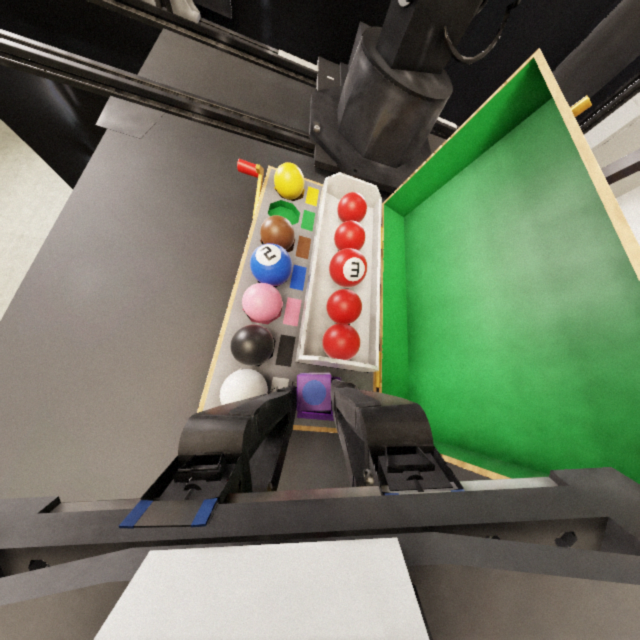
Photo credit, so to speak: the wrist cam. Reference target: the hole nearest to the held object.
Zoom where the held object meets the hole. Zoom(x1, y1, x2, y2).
zoom(270, 330, 380, 440)
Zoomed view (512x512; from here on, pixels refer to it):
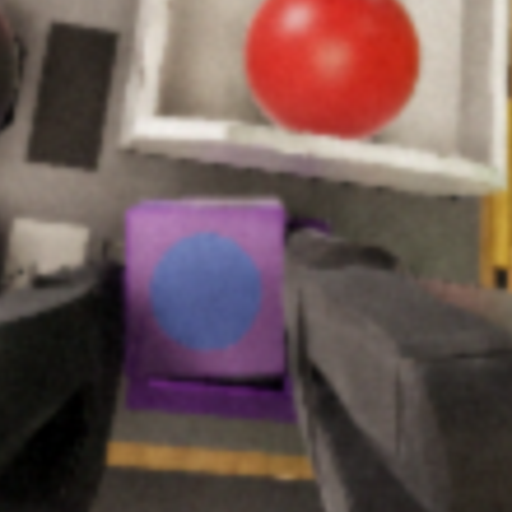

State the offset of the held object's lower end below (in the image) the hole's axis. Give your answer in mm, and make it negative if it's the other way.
-6.5

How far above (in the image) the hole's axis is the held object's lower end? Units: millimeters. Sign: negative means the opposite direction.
6.5

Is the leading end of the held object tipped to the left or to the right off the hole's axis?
right

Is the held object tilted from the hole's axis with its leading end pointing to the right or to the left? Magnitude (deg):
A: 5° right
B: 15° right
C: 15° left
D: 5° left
B

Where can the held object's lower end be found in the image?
[211, 270]

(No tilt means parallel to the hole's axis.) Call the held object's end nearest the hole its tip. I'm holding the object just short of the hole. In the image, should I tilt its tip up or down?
Down

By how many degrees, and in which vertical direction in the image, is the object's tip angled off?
5° up

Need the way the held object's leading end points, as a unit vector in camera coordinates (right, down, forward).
[0.01, 0.22, 0.98]

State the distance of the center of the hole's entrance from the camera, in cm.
16.2 cm

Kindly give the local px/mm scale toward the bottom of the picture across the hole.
6.5

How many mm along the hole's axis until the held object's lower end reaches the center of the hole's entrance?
Hard to tell at this size: probably 0 to 13 mm. A closer look would settle it.

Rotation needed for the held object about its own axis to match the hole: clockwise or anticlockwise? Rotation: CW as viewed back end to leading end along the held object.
clockwise

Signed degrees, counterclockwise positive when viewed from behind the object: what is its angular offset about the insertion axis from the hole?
+9

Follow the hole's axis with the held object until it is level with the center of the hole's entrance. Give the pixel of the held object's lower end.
[200, 269]

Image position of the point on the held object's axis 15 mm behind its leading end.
[207, 284]

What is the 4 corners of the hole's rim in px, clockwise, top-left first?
[170, 221], [313, 242], [298, 401], [146, 384]

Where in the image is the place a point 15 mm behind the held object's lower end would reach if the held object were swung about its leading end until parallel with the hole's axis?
[236, 274]
